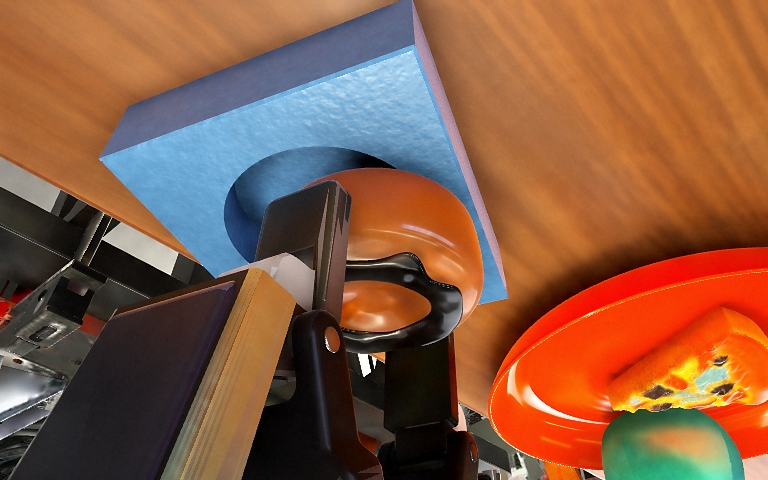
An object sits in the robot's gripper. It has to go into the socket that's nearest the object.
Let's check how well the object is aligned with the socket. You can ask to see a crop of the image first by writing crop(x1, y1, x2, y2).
crop(140, 10, 590, 460)
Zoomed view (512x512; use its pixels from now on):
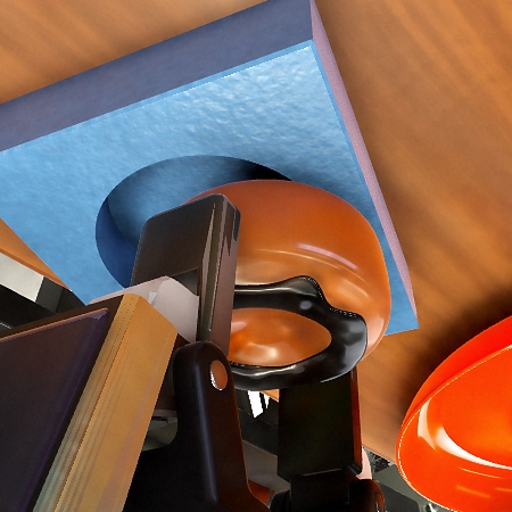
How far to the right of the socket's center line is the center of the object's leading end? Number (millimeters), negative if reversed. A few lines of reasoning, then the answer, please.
Leading end at x=265, y=258, socket at x=214, y=249
Gap along the axis ≈ 1.7 mm
Pushed straight in, it lands at x=265, y=253
Its miss has a component of 51.4 px to the right
Scale that way ≈ 3.82 px/mm
Offset = 51.4 / 3.82 = 13.5 mm
So: 13.5
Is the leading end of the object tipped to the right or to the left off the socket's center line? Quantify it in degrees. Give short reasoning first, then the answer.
Leading end at x=265, y=258
20 mm back along its center line: x=266, y=321
If it were straight, that would be at x=264, y=319
The difference has a component of 2.3 px to the right
At about 4.17 px/mm, that's 2.3 / 4.17 = 0.6 mm
Its tail end leans asin(0.6 / 20) = 2° that way, so its leading end points to the left
So: left, 2°
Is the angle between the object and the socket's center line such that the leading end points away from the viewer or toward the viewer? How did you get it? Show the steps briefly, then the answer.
If it were straight, the object would be seen about 47° from end-on
It's seen about 50° from end-on
Its tail end leans 50 - 47 = 3° away from the viewer, so its leading end points toward the viewer
So: toward
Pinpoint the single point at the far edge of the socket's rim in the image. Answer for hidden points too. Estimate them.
x=213, y=321
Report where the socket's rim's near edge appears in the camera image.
x=215, y=155
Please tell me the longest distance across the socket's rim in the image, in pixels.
237 px
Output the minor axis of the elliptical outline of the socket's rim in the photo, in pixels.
165 px
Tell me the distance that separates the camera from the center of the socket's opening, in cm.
16.3 cm
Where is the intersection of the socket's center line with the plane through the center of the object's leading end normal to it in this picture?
x=214, y=254
